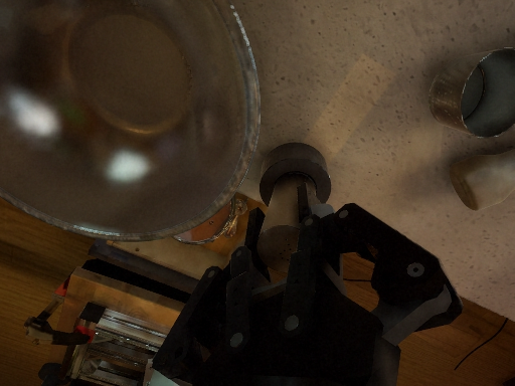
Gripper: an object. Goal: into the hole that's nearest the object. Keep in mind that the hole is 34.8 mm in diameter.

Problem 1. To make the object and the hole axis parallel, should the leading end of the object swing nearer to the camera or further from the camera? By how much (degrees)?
nearer, 9 degrees
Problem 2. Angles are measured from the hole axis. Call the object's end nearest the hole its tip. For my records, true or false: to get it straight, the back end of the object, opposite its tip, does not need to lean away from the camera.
False
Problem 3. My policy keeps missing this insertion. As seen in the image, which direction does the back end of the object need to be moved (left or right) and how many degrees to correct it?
Right, 5 degrees
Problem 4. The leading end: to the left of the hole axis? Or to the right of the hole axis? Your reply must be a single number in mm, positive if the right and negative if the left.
-0.2
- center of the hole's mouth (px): (295, 189)
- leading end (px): (294, 191)
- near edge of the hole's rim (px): (293, 170)
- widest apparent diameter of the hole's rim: 44 px
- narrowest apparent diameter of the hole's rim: 36 px
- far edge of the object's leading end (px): (295, 210)
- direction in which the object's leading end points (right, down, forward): [0.17, -0.41, 0.89]
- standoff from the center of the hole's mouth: 4.8 mm
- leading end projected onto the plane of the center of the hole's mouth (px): (294, 188)
